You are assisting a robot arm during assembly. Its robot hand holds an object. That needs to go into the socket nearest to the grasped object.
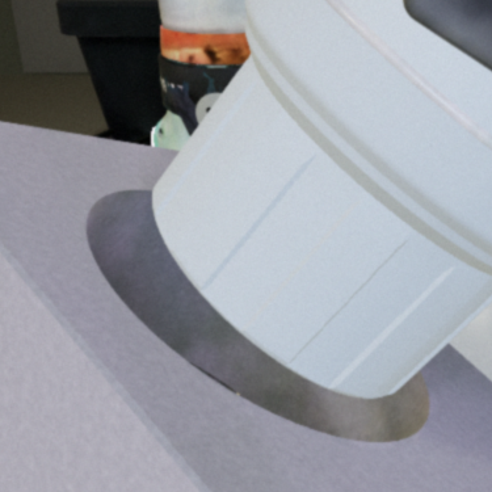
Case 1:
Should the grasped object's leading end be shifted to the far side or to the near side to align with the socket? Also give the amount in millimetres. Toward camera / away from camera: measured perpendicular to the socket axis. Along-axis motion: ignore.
near side, 0.3 mm

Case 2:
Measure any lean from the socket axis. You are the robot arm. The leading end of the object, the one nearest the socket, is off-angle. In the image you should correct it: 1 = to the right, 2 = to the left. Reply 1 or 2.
1

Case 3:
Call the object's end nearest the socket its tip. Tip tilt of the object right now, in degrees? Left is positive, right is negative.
+8°
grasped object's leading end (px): (278, 282)
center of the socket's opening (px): (265, 302)
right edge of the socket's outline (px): (429, 409)
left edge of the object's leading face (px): (158, 180)
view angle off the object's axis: 69°
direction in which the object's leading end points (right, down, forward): [-0.60, 0.70, 0.37]
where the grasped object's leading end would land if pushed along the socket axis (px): (265, 302)
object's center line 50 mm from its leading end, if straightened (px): (432, 45)
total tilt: 8°
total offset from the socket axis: 0.3 mm
